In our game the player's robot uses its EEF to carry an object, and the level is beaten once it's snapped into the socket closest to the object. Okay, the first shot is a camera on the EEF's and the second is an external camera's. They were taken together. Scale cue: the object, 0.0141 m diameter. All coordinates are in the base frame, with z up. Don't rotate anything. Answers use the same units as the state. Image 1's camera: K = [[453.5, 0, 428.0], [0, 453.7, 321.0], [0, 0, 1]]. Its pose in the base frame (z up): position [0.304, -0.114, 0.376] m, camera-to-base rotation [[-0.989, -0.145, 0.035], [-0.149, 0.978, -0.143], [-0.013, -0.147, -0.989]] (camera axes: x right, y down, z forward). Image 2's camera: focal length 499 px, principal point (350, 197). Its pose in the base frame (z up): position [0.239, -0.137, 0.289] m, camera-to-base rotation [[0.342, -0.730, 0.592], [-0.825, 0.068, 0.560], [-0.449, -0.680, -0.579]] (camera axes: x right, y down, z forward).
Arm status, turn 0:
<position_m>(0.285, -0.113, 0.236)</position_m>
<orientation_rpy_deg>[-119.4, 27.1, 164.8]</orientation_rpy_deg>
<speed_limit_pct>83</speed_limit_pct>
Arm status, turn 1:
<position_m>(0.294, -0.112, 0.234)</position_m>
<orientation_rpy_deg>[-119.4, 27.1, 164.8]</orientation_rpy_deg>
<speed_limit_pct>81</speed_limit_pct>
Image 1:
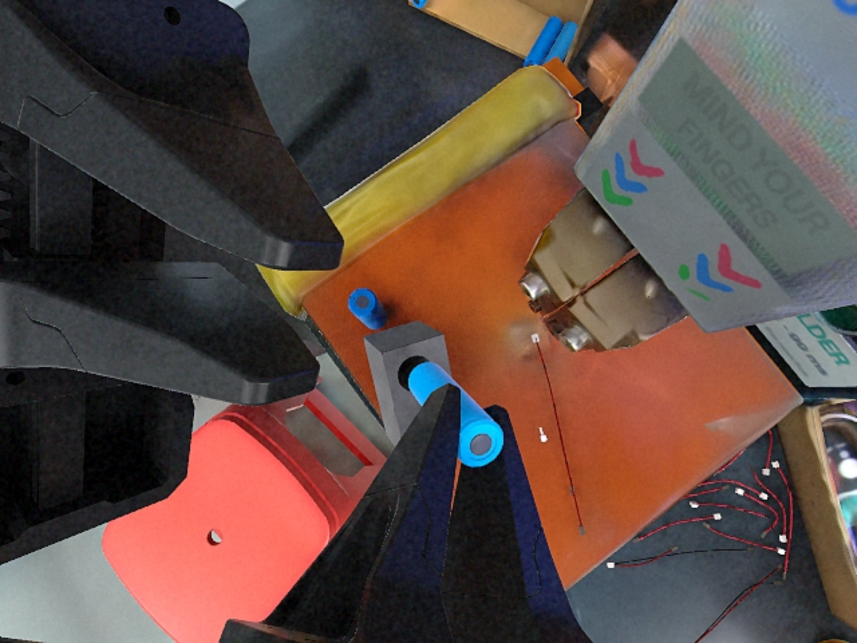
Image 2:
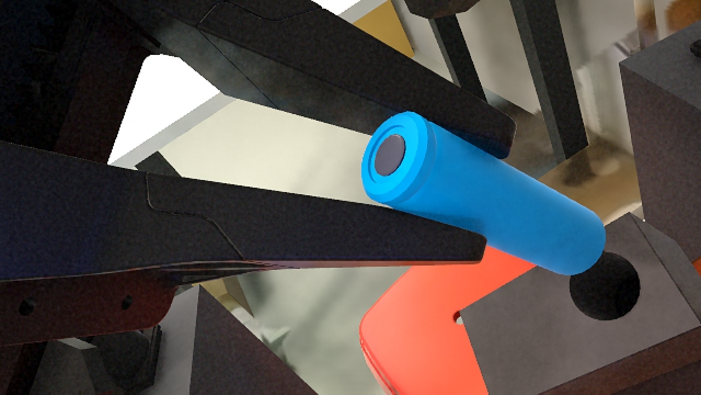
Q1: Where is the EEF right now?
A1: (0.294, -0.112, 0.234)
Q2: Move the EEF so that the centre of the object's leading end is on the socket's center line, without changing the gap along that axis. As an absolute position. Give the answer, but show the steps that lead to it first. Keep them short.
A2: Now at (0.294, -0.112, 0.234)
Move by (-0.004, 0.004, -0.003)
x: 0.294 - 0.004 = 0.290
y: -0.112 + 0.004 = -0.108
z: 0.234 - 0.003 = 0.231
Answer: (0.290, -0.108, 0.231)
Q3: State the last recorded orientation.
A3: [-119.4, 27.1, 164.8]
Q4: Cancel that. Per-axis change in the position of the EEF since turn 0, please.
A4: (0.009, 0.001, -0.002)
